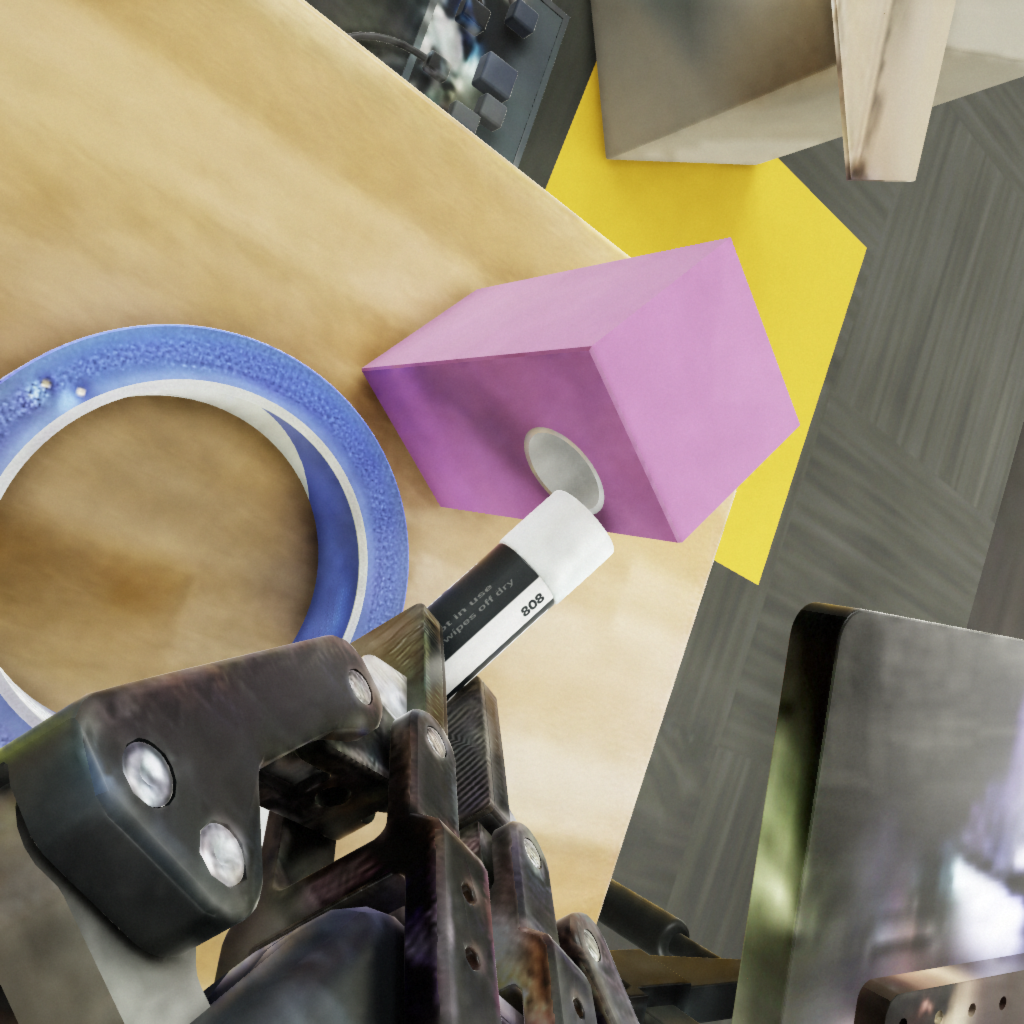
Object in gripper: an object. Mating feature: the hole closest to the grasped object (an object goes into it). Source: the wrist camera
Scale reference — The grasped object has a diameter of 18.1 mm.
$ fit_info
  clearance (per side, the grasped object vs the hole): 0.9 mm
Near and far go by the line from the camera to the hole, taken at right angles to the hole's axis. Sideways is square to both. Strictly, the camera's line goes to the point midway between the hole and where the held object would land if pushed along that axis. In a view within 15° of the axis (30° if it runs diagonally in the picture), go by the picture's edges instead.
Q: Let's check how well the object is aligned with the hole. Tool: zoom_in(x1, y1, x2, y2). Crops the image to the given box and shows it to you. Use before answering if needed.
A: zoom_in(360, 340, 700, 680)
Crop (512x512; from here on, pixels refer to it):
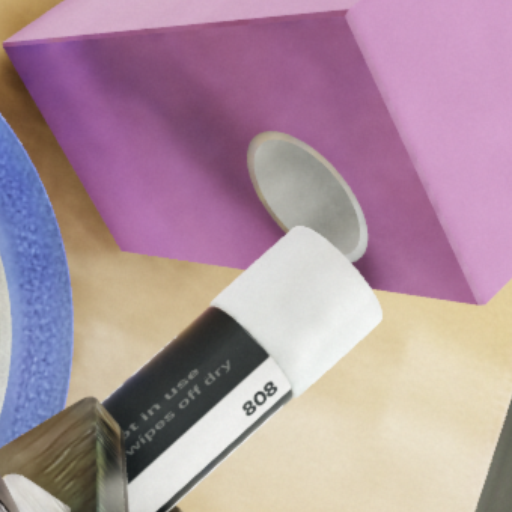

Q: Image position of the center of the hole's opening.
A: (305, 198)

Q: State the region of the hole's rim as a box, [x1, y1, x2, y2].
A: [254, 139, 360, 255]

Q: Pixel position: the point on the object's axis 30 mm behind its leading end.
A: (181, 414)

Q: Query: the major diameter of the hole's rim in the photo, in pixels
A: 141 px

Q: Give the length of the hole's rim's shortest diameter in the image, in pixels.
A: 70 px

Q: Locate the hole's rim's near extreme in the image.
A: (332, 173)

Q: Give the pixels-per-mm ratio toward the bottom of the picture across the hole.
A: 7.1

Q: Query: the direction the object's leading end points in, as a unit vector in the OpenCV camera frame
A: [0.73, -0.65, 0.21]

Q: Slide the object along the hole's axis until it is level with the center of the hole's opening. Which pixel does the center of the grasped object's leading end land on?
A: (351, 261)

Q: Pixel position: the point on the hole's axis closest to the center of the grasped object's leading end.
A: (292, 210)

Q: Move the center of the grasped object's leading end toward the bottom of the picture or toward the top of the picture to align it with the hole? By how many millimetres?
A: up, 11.0 mm

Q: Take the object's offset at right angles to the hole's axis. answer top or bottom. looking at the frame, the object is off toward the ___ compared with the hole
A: bottom

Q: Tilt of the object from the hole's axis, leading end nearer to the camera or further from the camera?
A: nearer

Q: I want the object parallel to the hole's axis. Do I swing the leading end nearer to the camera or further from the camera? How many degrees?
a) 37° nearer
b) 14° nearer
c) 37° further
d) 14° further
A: d
